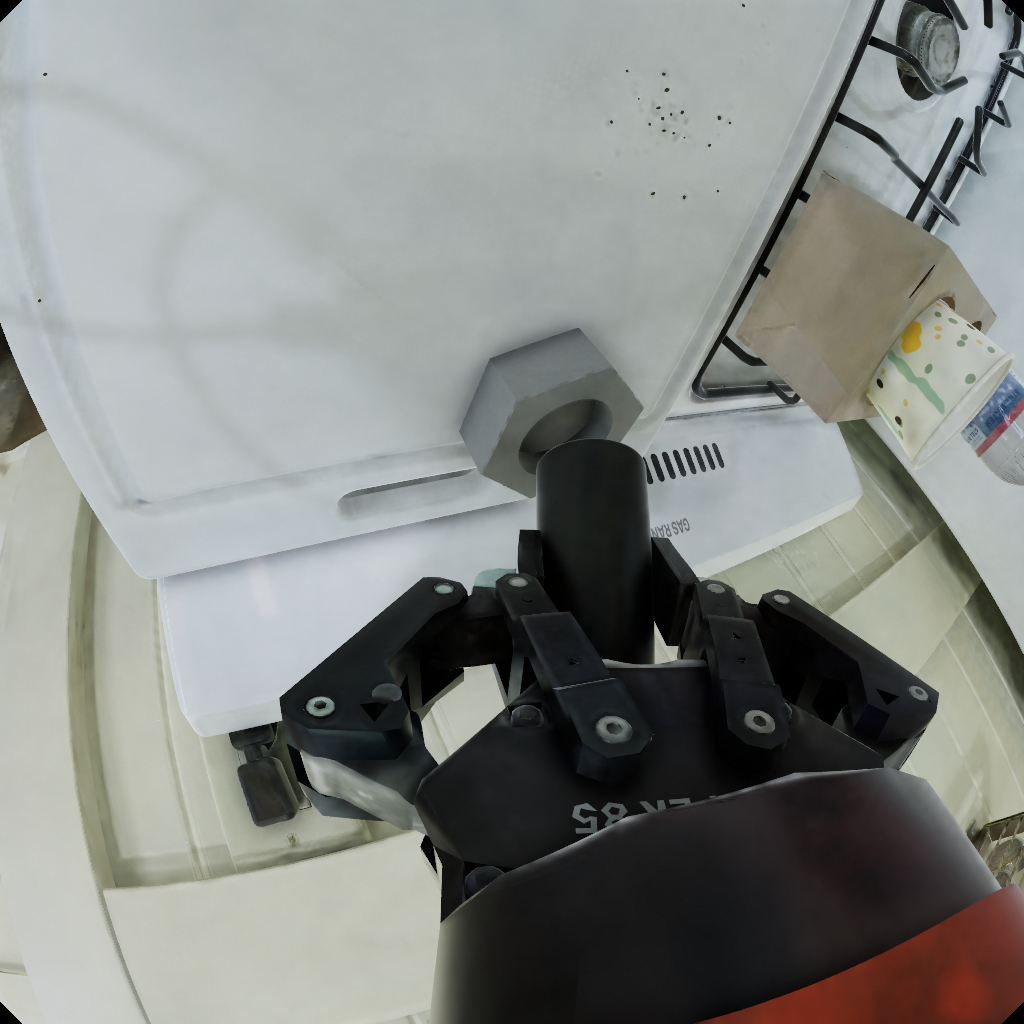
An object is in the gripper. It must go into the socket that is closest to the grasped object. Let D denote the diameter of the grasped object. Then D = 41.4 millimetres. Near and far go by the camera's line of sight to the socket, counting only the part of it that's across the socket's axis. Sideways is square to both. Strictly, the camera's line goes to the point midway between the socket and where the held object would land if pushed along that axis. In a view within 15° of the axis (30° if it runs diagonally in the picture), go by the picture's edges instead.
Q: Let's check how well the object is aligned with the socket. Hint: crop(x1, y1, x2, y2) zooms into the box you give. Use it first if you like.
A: crop(420, 220, 890, 690)
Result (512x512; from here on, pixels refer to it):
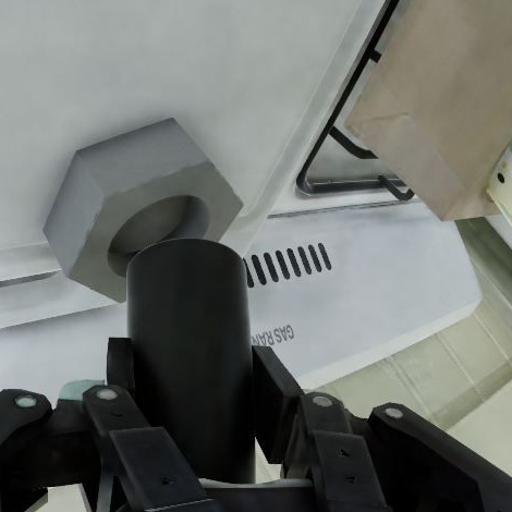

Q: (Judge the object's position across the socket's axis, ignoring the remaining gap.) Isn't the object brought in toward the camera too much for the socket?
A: Yes

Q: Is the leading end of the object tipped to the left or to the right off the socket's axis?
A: Right

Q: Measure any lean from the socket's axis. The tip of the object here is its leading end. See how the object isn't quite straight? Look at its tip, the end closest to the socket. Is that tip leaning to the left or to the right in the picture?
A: Right

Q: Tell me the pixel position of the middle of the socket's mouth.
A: (160, 239)

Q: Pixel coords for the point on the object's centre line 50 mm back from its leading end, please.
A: (190, 410)

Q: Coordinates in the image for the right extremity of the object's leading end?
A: (243, 258)

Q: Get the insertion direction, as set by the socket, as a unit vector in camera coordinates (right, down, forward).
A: [-0.40, -0.77, 0.49]

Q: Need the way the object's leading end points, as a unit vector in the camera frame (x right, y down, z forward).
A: [0.05, -0.89, 0.46]

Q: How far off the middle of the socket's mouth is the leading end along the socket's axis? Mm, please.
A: 21.1 mm

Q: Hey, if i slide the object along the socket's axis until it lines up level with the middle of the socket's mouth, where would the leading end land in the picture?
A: (158, 228)

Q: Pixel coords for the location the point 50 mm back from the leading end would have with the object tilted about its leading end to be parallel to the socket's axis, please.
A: (262, 391)
